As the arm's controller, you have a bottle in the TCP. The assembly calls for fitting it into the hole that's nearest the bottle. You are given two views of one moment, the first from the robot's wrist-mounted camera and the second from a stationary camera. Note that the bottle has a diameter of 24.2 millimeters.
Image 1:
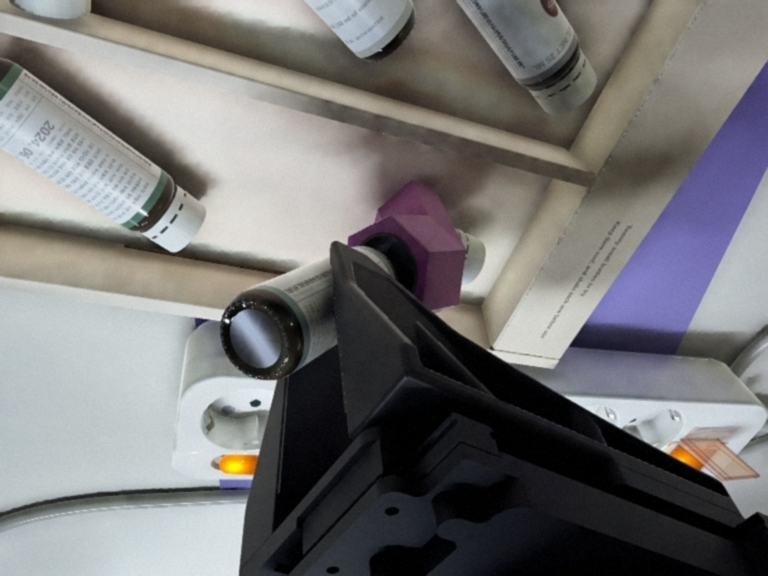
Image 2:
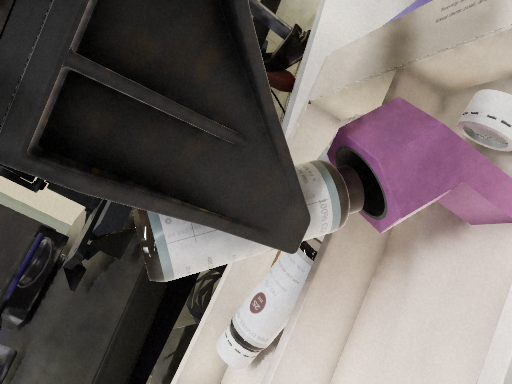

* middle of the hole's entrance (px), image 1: (383, 272)
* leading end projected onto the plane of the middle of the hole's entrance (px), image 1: (382, 274)
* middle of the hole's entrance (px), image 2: (359, 183)
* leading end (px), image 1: (376, 275)
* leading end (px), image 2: (351, 188)
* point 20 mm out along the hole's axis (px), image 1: (346, 276)
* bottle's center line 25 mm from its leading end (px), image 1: (341, 293)
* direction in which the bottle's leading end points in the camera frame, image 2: [0.93, -0.24, 0.26]
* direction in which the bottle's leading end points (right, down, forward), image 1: [0.42, -0.24, 0.88]
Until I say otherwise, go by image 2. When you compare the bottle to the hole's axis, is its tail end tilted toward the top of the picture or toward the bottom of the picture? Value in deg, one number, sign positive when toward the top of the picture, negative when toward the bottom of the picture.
13
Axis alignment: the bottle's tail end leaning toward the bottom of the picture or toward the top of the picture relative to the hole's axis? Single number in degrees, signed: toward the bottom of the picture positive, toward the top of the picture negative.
-13
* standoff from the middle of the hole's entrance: 4 mm
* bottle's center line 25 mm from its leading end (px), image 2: (282, 207)
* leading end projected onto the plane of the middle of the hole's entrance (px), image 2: (360, 183)
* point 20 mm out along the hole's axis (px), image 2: (309, 211)
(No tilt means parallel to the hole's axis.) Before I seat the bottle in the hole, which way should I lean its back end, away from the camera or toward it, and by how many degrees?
Away from the camera, by 6 degrees.
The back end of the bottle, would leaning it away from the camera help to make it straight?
Yes
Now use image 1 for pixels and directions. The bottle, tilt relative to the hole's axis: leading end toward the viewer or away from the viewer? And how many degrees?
10° away
